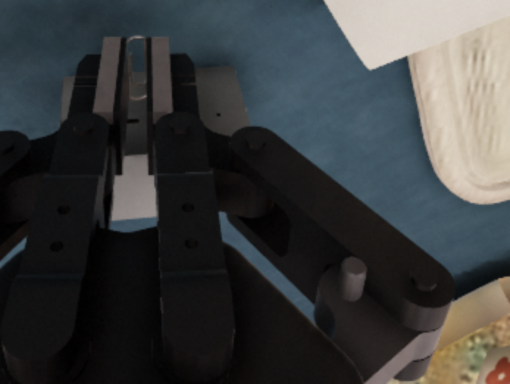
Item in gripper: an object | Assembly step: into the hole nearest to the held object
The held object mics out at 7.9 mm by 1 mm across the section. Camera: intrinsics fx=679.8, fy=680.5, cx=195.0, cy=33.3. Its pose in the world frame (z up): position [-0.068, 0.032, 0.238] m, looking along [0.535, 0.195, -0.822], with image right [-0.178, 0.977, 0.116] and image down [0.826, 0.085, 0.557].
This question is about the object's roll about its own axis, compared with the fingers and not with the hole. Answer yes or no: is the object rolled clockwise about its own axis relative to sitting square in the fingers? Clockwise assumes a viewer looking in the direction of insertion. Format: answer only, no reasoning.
no
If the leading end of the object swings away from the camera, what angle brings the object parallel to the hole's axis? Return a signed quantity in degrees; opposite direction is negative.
-11
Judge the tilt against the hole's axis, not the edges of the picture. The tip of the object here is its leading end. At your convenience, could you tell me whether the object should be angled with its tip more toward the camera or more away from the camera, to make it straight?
Toward
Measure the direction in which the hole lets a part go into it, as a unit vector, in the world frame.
[0.99, 0.17, 0.00]
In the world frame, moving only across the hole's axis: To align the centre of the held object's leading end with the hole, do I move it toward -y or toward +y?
-y
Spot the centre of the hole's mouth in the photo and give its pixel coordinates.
(125, 121)
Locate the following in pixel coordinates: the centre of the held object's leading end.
(140, 98)
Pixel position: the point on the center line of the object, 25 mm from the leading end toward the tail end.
(137, 44)
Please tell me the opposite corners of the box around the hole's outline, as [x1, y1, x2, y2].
[112, 118, 139, 124]
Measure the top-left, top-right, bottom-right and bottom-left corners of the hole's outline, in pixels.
(112, 120), (139, 118), (139, 122), (112, 124)
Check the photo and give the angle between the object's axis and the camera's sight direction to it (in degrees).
40°
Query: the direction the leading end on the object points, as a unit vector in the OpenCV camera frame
[-0.03, 0.71, 0.71]
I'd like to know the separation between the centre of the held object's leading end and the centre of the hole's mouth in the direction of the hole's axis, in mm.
9.7 mm
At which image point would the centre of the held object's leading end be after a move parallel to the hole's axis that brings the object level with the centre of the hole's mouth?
(141, 121)
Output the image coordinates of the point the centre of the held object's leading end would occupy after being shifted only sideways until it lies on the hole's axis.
(124, 98)
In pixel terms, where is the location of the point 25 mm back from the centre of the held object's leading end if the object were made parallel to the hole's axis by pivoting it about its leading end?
(137, 34)
